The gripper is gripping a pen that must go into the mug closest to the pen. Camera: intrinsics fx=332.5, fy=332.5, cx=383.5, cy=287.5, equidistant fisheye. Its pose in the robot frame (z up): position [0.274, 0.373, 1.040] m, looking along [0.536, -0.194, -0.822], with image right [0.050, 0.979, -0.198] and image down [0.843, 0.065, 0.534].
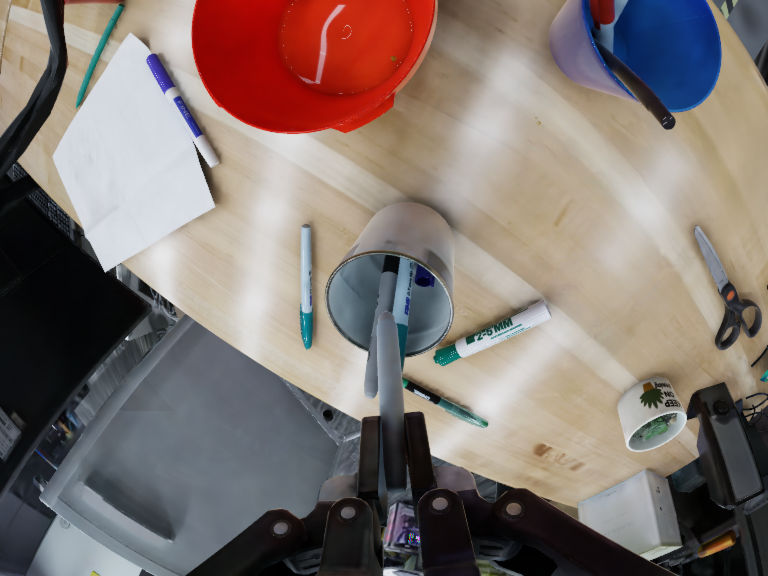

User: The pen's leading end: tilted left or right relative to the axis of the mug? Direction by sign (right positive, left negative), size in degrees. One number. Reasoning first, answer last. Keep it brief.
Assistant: Leading end at (385, 310)
50 mm back along its center line: (390, 378)
If it were straight, that would be at (363, 378)
The difference has a component of 25.5 px right
At about 2.36 px/mm, that's 25.5 / 2.36 = 10.8 mm
Its back end leans asin(10.8 / 50) = 12° that way, so its leading end points left
Answer: -12
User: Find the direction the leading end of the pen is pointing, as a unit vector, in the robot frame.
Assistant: [0.01, -0.23, -0.97]
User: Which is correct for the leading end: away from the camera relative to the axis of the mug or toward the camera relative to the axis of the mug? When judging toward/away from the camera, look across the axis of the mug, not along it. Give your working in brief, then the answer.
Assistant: Leading end at (385, 310), mug at (387, 311)
Gap along the axis ≈ 5.7 mm
Pushed straight in, it lands at (387, 304)
Its miss has a component of 7.1 px toward the camera
Scale that way ≈ 1.42 px/mm
Offset = 7.1 / 1.42 = 5.0 mm
Answer: toward
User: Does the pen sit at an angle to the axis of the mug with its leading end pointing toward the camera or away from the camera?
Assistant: away
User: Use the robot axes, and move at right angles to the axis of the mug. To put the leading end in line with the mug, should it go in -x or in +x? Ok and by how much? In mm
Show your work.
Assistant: Move right ≈ 0.8 mm, along [0.29, 0.96, 0.00]
Move away from the camera ≈ 5.0 mm, along [0.96, -0.29, 0.00]
x: 0.8 × 0.29 + 5.0 × 0.96 = 5.0 mm
Answer: 5.0 mm +x
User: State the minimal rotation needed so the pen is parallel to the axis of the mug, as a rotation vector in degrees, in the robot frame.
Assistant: [13, 1, 0]
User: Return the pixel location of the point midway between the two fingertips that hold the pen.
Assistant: (394, 431)
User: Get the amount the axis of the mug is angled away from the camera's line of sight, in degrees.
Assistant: 38
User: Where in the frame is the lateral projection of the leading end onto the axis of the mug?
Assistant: (385, 317)
